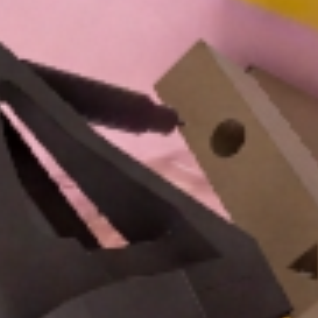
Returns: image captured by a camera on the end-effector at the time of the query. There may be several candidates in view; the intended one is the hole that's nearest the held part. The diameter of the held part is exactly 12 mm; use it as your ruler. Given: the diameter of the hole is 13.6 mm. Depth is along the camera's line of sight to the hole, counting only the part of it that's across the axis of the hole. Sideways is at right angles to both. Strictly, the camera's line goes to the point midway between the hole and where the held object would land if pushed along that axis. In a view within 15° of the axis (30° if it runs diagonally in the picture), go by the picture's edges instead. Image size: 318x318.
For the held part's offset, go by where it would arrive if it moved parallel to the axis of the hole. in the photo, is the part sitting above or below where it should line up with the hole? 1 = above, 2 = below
2

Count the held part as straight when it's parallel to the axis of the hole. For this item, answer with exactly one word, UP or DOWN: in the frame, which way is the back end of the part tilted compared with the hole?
DOWN
